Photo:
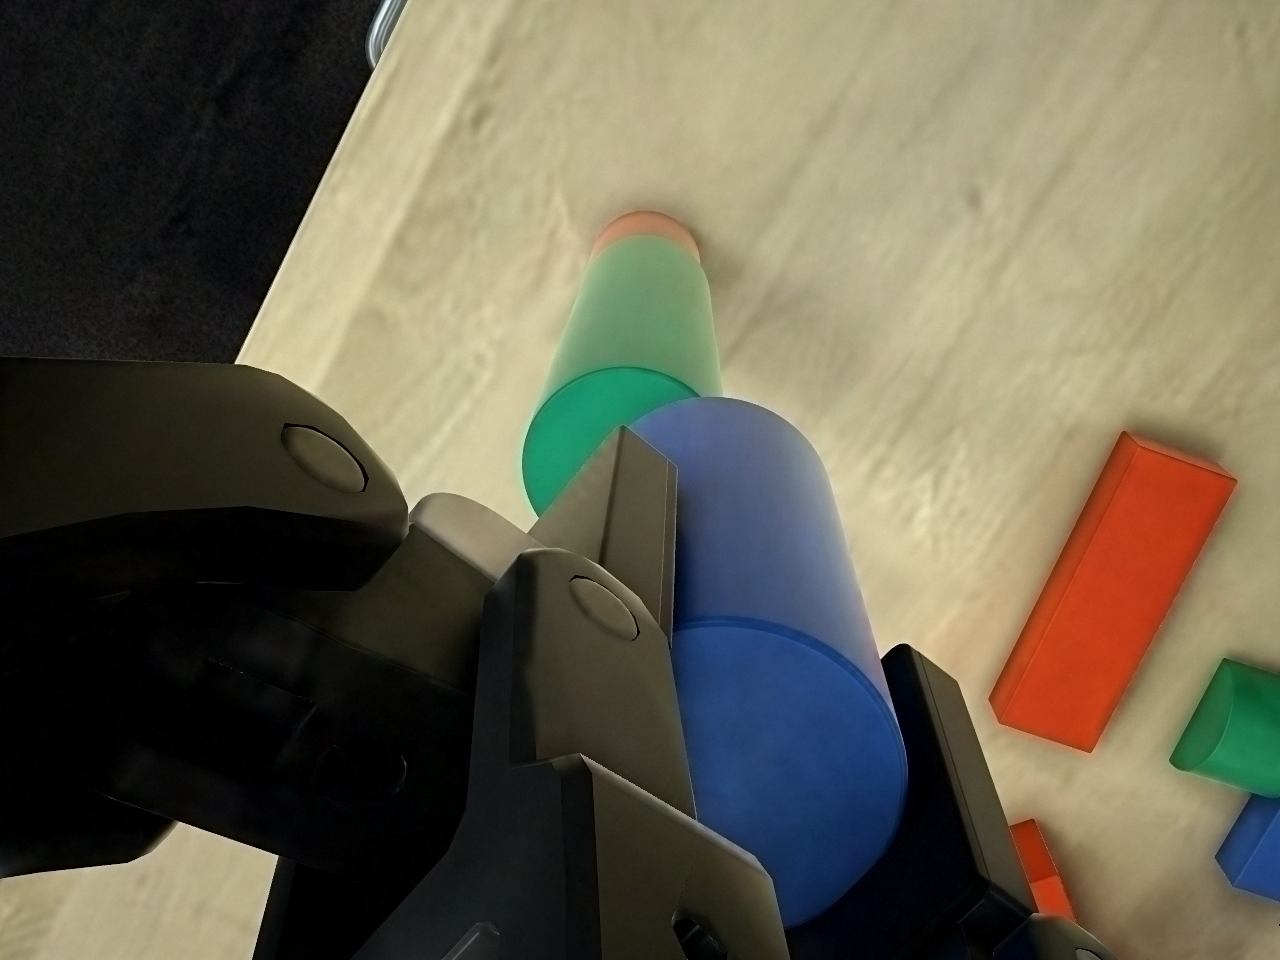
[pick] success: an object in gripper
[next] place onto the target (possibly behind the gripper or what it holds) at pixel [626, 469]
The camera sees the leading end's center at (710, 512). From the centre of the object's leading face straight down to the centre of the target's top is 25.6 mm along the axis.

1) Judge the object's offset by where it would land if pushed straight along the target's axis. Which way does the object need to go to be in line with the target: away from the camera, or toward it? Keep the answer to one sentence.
It needs to go away from the camera.
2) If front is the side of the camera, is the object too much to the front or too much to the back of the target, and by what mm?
Too much to the front, 3.9 mm.
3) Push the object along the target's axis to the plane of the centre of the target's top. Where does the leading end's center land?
(706, 445)
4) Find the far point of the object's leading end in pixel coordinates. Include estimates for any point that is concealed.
(706, 622)
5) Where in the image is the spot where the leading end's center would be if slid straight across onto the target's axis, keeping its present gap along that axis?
(618, 539)
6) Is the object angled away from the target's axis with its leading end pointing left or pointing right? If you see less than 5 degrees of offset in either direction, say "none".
none
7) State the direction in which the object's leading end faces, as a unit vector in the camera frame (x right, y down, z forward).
[0.04, -0.34, 0.94]
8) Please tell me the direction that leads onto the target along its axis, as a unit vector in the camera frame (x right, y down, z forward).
[0.03, -0.34, 0.94]
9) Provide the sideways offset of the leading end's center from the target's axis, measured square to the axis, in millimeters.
11.7
